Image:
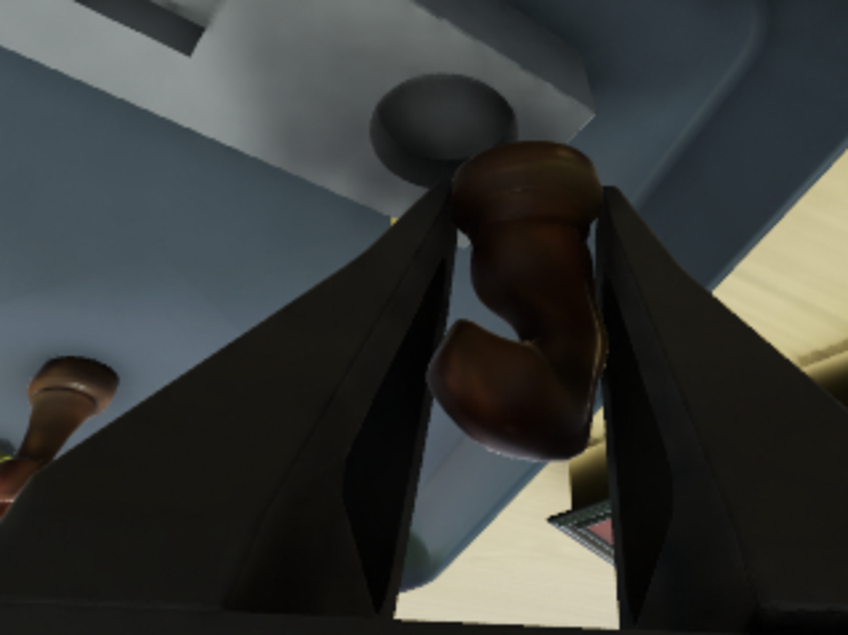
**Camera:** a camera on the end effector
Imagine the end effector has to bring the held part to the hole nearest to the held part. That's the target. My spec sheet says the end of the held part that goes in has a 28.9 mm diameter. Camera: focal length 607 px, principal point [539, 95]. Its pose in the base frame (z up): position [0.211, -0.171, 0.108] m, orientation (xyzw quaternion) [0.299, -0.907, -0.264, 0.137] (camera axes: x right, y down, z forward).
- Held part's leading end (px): [524, 181]
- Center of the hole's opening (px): [445, 135]
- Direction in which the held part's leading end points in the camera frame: [-0.10, -0.77, 0.63]
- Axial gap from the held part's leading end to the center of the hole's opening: 16.2 mm
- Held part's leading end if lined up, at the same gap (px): [441, 187]
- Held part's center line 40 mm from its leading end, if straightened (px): [545, 376]
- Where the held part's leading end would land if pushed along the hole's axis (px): [519, 129]

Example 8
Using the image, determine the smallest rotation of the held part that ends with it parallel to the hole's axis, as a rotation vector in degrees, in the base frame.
[12, 10, 0]

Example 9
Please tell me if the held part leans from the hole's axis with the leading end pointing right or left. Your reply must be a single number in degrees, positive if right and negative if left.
-1

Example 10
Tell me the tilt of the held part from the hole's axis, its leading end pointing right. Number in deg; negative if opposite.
-1

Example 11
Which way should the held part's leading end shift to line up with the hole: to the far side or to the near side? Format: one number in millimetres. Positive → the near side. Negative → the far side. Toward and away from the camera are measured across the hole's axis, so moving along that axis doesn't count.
-1.0

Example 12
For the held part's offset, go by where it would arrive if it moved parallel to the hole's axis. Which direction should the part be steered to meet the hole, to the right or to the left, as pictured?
It should be steered to the left.

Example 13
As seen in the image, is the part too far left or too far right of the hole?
Too far right

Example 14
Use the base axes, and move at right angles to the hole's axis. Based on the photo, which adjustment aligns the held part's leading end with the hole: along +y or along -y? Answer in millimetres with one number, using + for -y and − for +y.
-10.1

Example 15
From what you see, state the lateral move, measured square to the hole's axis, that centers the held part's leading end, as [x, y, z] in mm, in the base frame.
[12.2, 10.1, 0.0]

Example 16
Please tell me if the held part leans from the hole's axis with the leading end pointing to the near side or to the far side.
Near side

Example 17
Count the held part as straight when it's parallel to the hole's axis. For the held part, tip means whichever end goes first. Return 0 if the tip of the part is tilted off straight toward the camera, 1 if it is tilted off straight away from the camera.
0
